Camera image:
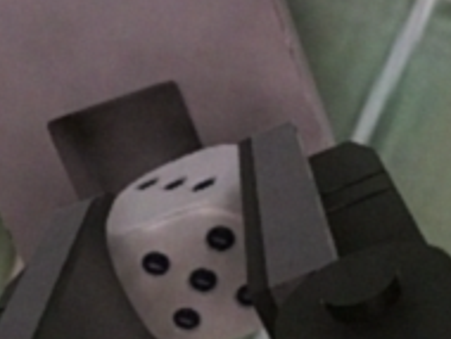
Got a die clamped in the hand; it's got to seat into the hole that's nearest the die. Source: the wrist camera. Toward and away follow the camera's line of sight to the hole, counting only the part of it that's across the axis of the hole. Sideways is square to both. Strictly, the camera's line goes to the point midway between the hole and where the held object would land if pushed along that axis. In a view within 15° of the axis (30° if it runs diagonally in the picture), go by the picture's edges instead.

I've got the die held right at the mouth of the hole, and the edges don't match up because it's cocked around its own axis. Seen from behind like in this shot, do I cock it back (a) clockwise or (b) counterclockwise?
a
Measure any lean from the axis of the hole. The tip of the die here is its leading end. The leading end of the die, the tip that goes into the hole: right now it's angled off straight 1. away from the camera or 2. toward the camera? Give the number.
1
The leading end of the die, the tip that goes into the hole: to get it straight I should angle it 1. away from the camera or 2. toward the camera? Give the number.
2
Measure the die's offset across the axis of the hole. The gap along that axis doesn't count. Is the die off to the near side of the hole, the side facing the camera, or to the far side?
near
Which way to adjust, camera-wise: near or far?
Far.
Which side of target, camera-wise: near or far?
Near.
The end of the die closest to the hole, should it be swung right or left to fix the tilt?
It should be swung right.
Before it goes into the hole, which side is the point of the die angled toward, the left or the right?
It's angled toward the left.
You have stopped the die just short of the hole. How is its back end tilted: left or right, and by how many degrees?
Right, 5°
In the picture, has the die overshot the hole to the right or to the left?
It has overshot to the right.
